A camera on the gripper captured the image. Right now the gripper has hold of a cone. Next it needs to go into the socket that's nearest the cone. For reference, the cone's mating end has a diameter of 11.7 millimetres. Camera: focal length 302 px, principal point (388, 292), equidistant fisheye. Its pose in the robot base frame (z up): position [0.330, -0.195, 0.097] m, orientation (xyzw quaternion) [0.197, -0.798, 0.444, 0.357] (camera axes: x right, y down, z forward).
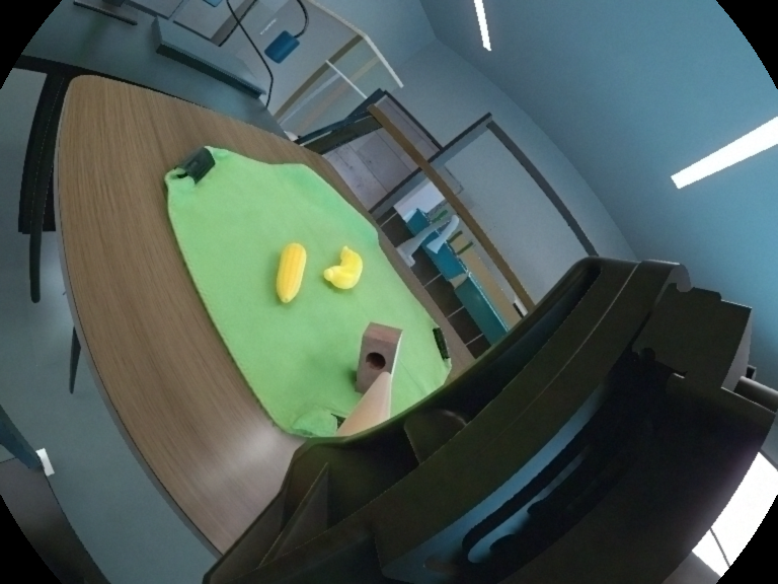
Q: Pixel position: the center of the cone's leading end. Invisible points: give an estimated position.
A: (387, 373)
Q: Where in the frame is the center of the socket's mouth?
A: (375, 361)
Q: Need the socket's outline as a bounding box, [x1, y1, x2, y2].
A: [365, 352, 385, 369]
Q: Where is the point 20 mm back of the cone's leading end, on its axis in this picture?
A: (375, 404)
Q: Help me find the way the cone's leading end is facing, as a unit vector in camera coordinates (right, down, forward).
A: [0.27, -0.55, 0.79]
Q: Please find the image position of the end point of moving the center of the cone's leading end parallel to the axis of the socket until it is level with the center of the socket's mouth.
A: (394, 352)
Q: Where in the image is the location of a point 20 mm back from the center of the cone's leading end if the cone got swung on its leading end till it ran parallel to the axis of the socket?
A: (378, 397)
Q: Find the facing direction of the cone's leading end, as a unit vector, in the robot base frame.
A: [-0.14, -0.96, 0.23]
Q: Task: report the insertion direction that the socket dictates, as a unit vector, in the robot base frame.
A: [-0.29, -0.96, 0.00]
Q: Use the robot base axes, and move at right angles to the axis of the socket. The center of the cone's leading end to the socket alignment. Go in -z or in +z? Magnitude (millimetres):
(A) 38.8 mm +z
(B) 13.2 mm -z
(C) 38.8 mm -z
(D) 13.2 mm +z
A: B
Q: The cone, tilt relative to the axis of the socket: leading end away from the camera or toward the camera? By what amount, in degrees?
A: 16° toward
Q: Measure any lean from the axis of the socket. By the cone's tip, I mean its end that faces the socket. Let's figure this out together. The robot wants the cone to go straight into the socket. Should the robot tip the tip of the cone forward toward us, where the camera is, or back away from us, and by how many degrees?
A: Back away from us, 16 degrees.
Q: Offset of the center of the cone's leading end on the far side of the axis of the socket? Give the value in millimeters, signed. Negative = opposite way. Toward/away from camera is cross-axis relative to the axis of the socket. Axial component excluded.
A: -10.4
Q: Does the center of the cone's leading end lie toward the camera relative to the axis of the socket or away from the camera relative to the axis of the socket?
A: Toward
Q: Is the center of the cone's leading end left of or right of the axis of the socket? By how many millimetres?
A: 8.4 mm right
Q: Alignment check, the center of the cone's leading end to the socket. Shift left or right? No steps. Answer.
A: Left
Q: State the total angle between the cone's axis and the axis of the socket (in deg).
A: 16
